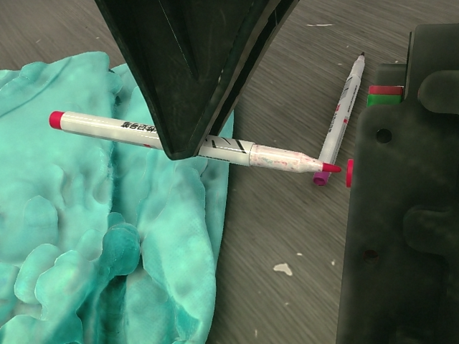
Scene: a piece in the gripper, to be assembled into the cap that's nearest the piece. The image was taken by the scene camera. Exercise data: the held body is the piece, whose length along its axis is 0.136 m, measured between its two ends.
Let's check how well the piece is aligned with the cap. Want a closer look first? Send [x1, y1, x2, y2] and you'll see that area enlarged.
[260, 100, 370, 210]
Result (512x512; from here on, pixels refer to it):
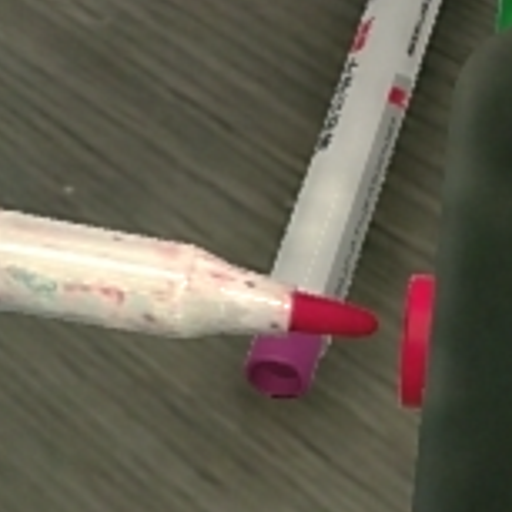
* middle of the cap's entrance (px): (405, 341)
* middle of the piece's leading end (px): (377, 326)
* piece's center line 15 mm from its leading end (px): (199, 294)
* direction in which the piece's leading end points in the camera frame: [0.94, 0.18, -0.29]
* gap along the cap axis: 2.6 mm
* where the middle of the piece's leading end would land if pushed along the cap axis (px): (409, 328)
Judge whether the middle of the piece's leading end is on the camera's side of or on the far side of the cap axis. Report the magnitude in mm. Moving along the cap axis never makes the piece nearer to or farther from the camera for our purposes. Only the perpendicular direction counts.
Can't tell exactly from this view: probably between 2.0 mm to the camera's side and 23.0 mm to the far side. A closer look or another angle would help.
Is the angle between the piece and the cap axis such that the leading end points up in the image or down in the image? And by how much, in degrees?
5° down
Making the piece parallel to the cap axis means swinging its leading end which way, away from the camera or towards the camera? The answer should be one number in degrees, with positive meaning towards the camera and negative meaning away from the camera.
+2
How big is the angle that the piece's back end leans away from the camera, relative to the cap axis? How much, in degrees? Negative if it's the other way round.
-2
